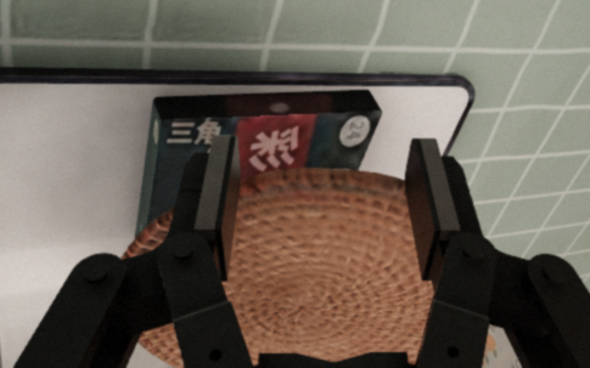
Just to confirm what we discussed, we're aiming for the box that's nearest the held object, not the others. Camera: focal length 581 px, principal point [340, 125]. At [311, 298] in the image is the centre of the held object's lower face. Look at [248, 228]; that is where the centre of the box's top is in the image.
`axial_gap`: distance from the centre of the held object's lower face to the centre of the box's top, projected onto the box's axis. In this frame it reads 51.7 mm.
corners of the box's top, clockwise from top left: [164, 108], [384, 112], [302, 305], [129, 330]
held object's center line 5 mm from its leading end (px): [311, 309]
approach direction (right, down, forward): [-0.35, -0.63, 0.69]
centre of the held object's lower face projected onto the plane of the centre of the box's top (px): [276, 205]
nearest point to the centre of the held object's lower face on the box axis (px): [278, 323]
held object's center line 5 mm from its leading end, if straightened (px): [315, 308]
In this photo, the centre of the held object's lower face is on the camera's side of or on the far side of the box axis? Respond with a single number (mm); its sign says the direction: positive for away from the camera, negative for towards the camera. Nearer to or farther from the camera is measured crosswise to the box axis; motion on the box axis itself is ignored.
-9.1
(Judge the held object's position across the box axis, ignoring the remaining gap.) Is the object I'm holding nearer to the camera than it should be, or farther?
It's nearer than it should be.
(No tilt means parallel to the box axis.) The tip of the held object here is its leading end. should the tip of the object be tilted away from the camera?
no
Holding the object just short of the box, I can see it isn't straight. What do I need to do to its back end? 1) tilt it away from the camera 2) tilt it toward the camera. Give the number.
1
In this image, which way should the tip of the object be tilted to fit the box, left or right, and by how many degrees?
Left, 17.0 degrees
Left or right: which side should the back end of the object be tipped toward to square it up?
Right
